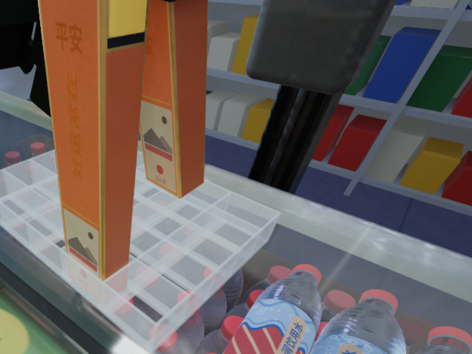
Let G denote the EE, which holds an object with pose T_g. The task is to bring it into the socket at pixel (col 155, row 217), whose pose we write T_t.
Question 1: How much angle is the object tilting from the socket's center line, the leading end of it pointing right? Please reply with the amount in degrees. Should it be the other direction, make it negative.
10.7
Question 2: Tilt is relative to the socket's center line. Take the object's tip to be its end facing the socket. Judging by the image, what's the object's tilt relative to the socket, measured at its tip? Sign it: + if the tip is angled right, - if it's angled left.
10.7°
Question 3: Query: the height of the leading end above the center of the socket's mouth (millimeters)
10
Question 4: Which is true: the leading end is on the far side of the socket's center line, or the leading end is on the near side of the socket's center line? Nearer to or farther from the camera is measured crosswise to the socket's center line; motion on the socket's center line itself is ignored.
Far side
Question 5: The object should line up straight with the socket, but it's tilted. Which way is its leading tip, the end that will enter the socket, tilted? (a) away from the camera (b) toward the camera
a
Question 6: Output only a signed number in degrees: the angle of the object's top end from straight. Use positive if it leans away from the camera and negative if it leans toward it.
-7.7
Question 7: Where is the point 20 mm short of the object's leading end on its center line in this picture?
[170, 127]
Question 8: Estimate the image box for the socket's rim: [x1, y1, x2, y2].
[123, 199, 188, 237]
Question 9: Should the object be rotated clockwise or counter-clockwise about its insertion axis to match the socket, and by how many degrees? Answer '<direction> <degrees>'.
counter-clockwise 8.8
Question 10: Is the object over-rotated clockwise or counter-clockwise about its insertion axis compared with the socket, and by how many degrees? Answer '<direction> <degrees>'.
clockwise 8.8
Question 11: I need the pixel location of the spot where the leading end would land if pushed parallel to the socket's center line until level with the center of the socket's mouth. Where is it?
[170, 206]
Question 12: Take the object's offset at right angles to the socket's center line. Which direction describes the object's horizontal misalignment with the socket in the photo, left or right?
Right
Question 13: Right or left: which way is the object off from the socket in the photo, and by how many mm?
Right, 5 mm
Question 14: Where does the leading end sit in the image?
[174, 181]
